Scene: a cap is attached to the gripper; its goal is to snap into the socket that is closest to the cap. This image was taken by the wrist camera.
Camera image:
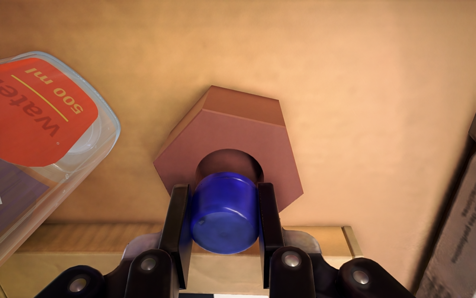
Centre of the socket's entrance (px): x=229, y=179
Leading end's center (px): x=227, y=196
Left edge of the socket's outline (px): x=195, y=175
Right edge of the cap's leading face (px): x=259, y=199
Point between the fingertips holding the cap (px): x=225, y=198
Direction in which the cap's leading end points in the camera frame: [0.03, -0.56, 0.83]
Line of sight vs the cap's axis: 43 deg
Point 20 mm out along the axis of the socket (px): x=226, y=206
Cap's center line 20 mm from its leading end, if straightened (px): x=223, y=226
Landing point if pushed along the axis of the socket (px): x=228, y=189

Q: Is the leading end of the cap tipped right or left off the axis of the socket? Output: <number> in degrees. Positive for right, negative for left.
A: -1

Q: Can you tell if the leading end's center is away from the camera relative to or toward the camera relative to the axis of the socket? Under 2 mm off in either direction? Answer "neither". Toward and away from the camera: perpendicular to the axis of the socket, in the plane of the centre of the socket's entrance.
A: Away

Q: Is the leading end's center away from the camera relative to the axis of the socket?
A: Yes

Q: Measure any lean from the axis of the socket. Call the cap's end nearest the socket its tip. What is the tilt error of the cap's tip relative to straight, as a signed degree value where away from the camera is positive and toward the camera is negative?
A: -6°

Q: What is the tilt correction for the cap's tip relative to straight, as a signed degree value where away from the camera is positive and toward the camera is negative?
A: +6°
